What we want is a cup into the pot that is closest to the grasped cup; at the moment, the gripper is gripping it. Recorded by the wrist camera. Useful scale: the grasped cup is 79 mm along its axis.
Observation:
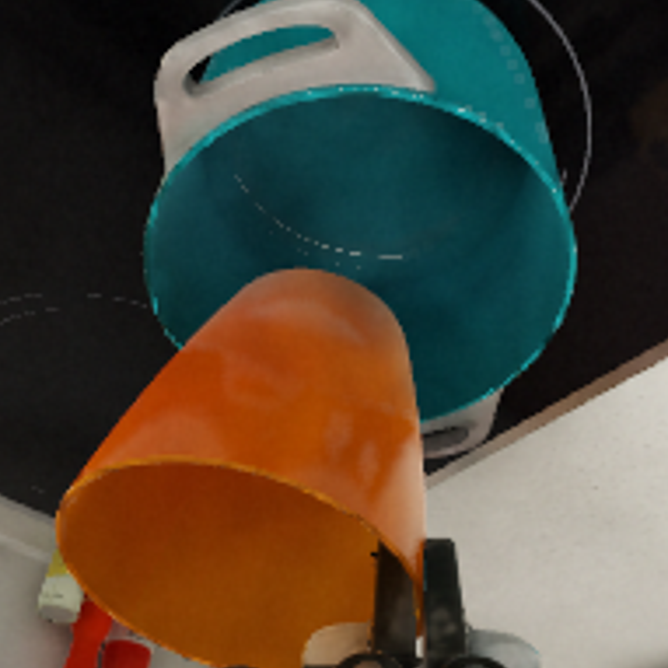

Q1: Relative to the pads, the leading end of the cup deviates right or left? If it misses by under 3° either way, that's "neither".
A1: right

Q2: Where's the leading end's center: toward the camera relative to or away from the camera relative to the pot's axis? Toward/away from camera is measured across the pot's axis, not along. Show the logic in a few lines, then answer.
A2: Leading end at (314, 346), pot at (353, 295)
Gap along the axis ≈ 10.3 mm
Pushed straight in, it lands at (317, 320)
Its miss has a component of 28.4 px away from the camera
Scale that way ≈ 2.77 px/mm
Offset = 28.4 / 2.77 = 10.3 mm
Final answer: away

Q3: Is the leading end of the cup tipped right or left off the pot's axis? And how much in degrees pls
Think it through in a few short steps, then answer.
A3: Leading end at (314, 346)
50 mm back along its center line: (268, 483)
If it were straight, that would be at (299, 498)
The difference has a component of 30.8 px left
At about 4.31 px/mm, that's 30.8 / 4.31 = 7.1 mm
Its tail end leans asin(7.1 / 50) = 8° that way, so its leading end points right
Final answer: right, 8°

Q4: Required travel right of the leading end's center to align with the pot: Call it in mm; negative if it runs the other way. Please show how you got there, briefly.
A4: Leading end at (314, 346), pot at (353, 295)
Gap along the axis ≈ 10.3 mm
Pushed straight in, it lands at (317, 320)
Its miss has a component of 34.1 px left
Scale that way ≈ 3.65 px/mm
Offset = 34.1 / 3.65 = 9.3 mm
Final answer: +9.3

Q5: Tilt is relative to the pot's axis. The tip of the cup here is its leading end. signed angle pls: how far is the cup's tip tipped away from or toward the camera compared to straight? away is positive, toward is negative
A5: +5°

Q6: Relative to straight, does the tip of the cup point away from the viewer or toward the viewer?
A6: away
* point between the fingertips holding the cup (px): (414, 575)
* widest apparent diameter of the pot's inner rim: 419 px
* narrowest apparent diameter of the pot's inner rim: 329 px
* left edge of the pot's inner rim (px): (149, 278)
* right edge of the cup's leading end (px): (407, 363)
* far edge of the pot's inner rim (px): (339, 425)
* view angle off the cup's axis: 41°
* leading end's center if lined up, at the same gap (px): (352, 321)
